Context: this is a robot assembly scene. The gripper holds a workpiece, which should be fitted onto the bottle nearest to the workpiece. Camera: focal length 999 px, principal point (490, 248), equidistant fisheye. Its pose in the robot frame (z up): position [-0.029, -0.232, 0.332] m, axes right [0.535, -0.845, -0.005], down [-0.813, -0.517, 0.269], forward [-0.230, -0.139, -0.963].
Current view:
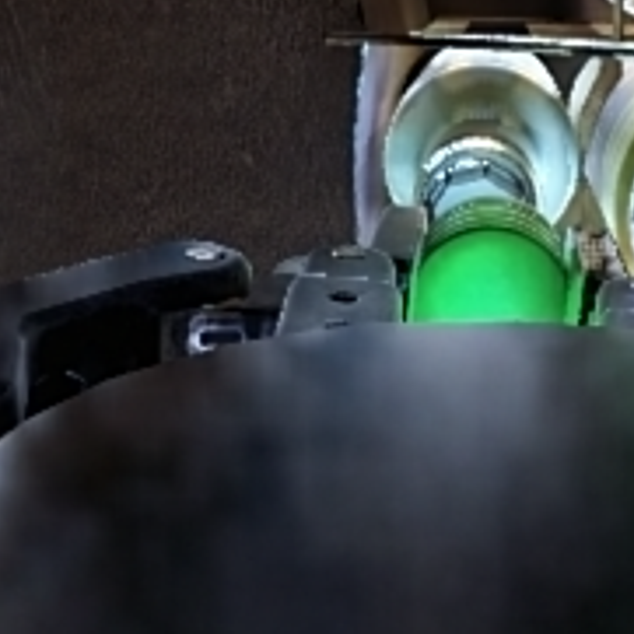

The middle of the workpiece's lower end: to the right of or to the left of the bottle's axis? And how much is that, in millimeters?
Right, 2.7 mm
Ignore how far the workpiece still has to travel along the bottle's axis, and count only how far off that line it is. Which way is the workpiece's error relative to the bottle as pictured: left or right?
Right
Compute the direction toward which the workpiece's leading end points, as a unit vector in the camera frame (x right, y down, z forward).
[0.01, -0.32, 0.95]
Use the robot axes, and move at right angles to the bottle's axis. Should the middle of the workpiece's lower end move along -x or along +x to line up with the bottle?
+x
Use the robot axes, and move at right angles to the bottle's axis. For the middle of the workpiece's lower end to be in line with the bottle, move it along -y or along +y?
+y
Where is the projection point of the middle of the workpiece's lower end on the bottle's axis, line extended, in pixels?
(476, 237)
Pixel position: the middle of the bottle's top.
(477, 228)
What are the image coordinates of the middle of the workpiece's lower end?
(491, 266)
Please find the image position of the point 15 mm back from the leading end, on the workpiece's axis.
(490, 297)
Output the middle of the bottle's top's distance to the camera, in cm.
17.7 cm
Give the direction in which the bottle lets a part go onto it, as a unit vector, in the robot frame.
[0.00, 0.00, -1.00]
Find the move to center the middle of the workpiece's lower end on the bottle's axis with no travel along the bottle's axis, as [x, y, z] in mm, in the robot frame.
[3.0, 4.9, 0.0]
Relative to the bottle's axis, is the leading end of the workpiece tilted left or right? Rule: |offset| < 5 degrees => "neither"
neither
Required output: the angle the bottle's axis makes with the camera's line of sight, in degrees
14 degrees
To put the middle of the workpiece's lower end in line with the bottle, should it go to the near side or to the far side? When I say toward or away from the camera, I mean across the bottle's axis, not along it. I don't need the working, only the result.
Near side
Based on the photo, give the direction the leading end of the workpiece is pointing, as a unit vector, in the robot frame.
[0.05, 0.02, -1.00]
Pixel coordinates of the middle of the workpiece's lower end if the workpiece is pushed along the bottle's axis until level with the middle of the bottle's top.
(491, 256)
